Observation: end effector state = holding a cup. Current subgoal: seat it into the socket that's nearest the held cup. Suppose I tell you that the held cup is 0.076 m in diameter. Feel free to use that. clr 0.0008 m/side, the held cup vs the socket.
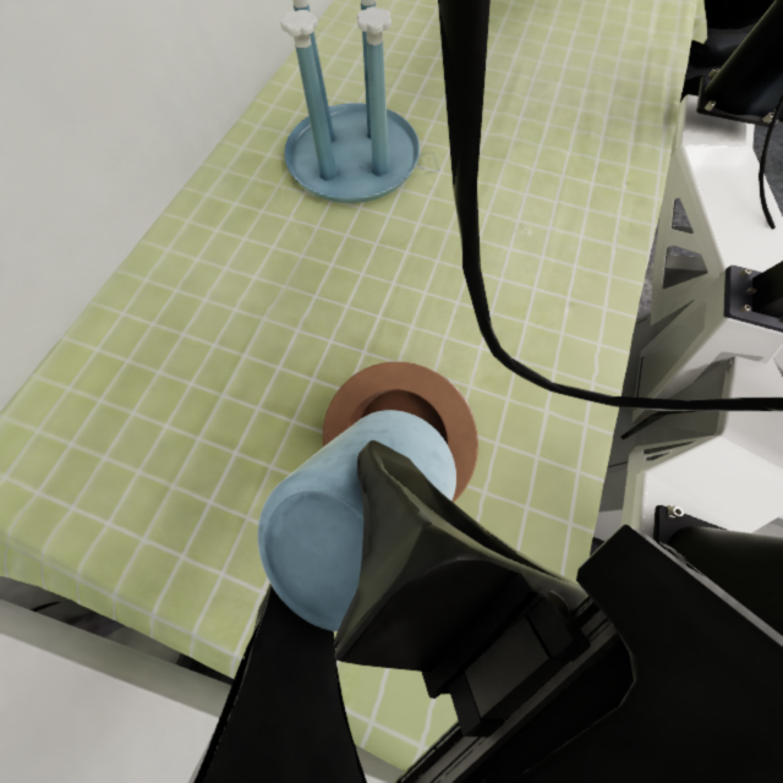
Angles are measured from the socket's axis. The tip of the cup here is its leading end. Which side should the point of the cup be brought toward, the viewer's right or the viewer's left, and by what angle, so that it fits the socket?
The viewer's left, 3°

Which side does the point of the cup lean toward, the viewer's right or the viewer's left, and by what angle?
The viewer's right, 3°

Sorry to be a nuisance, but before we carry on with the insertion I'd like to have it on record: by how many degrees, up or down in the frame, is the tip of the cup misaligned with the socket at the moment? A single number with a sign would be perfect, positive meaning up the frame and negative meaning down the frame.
+4°

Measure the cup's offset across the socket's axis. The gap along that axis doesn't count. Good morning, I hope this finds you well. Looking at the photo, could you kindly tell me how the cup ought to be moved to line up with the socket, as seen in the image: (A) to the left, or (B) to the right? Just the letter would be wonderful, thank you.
A

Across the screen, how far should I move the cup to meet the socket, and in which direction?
8.1 mm to the left

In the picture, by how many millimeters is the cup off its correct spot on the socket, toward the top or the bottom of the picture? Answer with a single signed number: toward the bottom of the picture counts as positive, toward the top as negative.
+11.2 mm
